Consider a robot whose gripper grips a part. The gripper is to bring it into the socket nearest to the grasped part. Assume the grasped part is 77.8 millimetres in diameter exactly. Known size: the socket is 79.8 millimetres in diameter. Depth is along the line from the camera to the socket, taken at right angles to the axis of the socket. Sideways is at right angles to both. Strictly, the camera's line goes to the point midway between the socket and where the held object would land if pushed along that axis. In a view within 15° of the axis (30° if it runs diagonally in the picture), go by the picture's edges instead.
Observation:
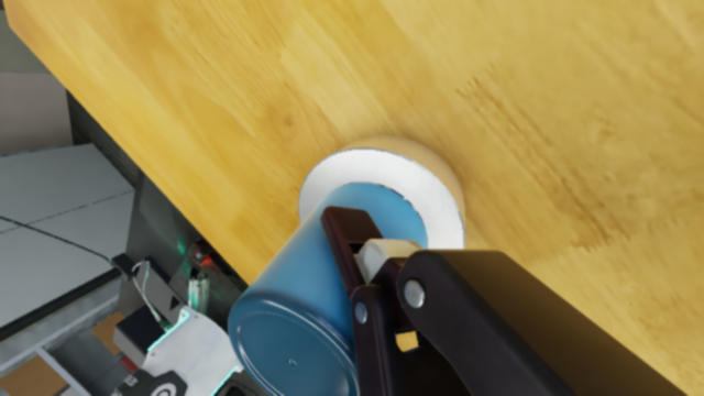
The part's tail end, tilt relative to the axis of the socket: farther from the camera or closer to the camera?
closer
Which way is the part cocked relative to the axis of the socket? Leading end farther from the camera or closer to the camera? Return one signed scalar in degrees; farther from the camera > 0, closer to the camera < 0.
6.3
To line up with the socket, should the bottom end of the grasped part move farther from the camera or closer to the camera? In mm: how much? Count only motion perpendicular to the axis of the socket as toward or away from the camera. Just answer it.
farther, 6 mm
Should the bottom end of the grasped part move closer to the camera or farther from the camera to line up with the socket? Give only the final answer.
farther
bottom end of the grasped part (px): (365, 239)
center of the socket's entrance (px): (369, 233)
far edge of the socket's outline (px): (349, 265)
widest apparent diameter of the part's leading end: 121 px
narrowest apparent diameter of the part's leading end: 99 px
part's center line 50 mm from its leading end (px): (333, 294)
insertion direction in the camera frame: [0.40, -0.41, 0.82]
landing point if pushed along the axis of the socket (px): (372, 228)
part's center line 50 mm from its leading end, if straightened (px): (328, 299)
